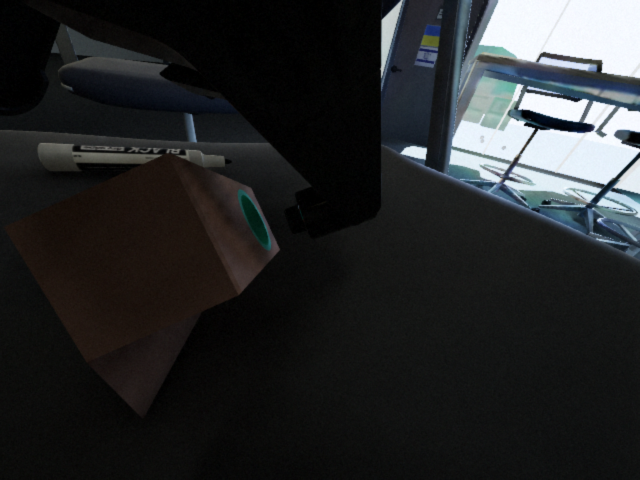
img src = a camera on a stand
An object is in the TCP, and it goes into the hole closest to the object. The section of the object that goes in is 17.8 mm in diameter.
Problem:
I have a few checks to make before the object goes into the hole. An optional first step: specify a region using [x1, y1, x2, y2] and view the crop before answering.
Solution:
[230, 170, 380, 320]
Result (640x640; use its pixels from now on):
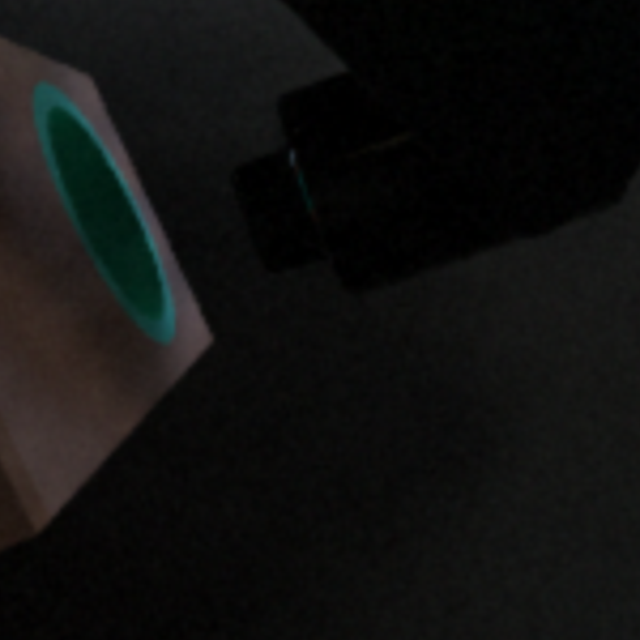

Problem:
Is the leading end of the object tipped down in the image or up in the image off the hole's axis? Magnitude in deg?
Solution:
Up, 4°

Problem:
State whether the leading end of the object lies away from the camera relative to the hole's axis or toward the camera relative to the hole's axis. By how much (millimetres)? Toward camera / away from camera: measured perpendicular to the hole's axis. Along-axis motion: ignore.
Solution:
Away, 2.5 mm

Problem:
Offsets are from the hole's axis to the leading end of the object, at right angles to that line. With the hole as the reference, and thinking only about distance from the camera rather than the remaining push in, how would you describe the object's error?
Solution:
Further from the camera than the target

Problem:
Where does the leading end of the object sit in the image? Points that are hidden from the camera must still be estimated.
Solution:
x=250, y=224

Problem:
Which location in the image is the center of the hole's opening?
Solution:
x=110, y=214

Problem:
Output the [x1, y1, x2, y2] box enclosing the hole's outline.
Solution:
[47, 106, 164, 320]

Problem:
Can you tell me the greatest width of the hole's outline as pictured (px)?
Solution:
239 px

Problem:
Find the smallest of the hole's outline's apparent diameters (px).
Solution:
54 px

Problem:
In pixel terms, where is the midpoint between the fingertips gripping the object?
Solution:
x=553, y=161

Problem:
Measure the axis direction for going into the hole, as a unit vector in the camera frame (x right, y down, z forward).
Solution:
[-0.91, 0.40, 0.01]

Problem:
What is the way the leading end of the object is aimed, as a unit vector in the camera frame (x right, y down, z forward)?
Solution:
[-0.94, 0.34, -0.02]

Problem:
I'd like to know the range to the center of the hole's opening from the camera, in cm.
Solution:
8.1 cm

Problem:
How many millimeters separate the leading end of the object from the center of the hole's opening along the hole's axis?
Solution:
9.5 mm

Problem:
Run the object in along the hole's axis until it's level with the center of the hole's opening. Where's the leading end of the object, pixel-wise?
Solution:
x=145, y=270
